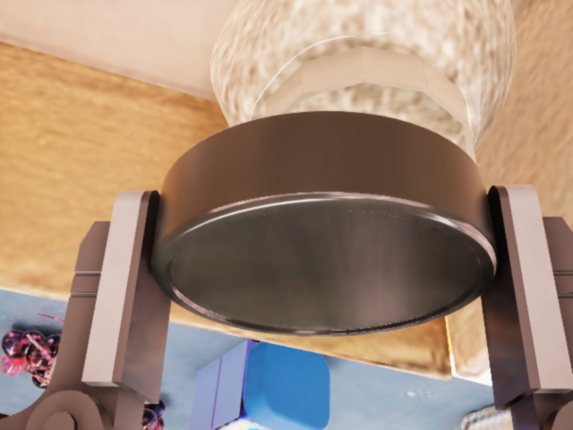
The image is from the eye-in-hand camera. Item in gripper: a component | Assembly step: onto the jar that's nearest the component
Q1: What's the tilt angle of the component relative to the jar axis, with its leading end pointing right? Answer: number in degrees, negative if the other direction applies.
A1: -0.7
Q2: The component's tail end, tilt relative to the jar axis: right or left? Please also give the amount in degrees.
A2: right, 0.7°
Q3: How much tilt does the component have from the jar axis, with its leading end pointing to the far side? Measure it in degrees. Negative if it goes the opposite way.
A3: -12.9
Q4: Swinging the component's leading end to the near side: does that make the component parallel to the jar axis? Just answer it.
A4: no
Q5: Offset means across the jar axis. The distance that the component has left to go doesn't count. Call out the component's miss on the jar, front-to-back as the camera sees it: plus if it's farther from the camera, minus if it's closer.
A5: -19.6 mm
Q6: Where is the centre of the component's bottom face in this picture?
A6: (320, 211)
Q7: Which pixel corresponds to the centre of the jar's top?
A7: (363, 170)
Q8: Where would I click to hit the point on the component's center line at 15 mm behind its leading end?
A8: (321, 278)
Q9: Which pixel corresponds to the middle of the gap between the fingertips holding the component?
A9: (321, 212)
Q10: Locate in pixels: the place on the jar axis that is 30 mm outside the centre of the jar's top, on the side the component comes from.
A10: (368, 258)
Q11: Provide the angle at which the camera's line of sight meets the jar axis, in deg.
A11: 43.5°
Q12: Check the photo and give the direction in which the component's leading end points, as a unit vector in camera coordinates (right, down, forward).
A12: [0.02, -0.87, 0.49]
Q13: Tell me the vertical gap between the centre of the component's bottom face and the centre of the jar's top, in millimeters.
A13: 32.7 mm
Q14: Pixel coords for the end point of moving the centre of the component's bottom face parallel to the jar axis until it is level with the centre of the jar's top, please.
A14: (322, 113)
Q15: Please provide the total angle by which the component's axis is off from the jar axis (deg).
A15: 12.9°
